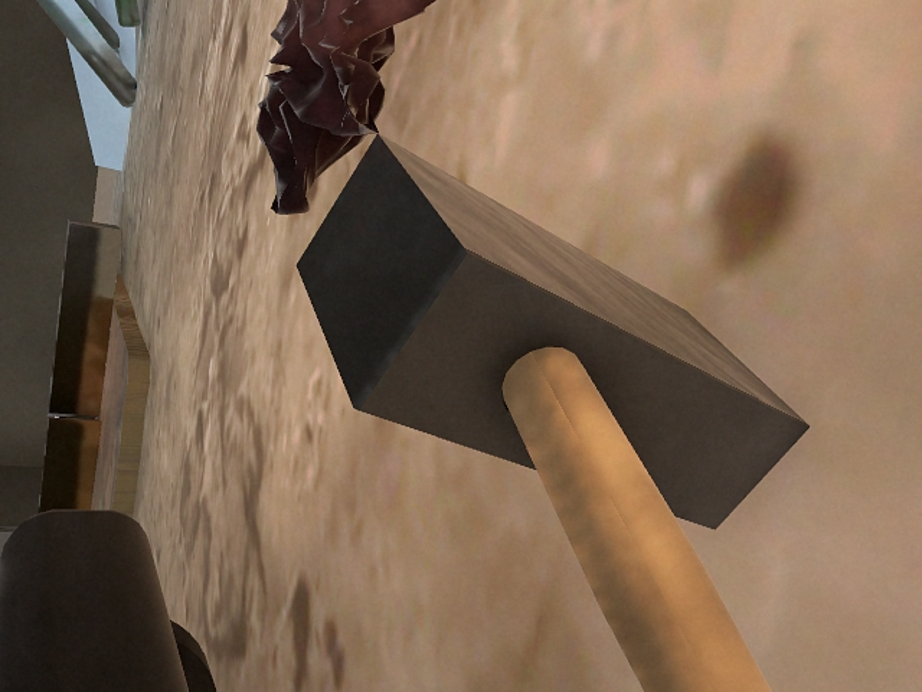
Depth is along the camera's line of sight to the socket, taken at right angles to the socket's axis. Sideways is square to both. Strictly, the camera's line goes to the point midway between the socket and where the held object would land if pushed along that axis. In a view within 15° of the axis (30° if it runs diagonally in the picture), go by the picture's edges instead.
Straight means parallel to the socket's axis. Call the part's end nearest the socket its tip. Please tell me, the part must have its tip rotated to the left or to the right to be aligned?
To the left.
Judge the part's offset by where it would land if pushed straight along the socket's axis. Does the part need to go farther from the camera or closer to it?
Farther from the camera, by 3.3 mm.
